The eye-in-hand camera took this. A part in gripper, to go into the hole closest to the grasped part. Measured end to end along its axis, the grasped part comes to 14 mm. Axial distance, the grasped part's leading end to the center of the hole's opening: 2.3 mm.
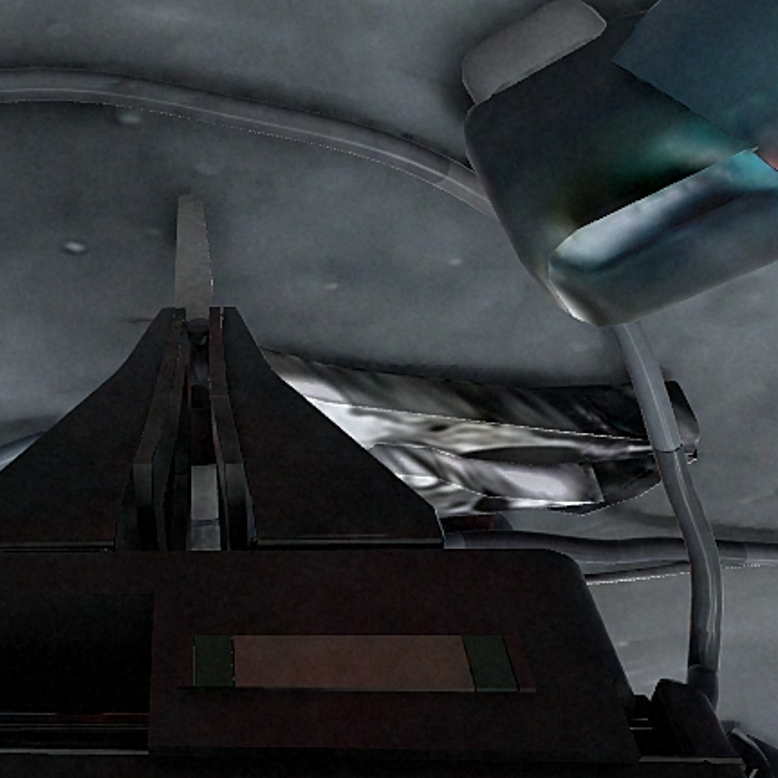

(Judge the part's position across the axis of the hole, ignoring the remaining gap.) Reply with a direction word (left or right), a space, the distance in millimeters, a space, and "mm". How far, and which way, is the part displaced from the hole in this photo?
right 2 mm

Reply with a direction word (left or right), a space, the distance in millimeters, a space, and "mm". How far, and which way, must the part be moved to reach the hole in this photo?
left 2 mm

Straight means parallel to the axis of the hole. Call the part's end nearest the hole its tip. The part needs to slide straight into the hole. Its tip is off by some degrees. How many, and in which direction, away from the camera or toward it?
15 degrees, toward the camera.

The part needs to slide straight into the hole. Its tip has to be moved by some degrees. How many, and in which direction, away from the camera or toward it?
15 degrees, away from the camera.

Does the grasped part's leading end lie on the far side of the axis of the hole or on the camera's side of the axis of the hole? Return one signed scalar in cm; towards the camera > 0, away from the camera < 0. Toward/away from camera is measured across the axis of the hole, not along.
-0.3

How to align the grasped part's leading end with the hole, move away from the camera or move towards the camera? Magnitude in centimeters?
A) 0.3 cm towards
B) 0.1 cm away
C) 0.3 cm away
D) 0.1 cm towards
A

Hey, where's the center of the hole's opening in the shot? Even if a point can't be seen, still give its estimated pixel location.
(197, 396)

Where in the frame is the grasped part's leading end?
(203, 377)

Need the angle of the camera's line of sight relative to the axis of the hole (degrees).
35

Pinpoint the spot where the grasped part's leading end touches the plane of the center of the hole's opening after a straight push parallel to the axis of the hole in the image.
(204, 383)
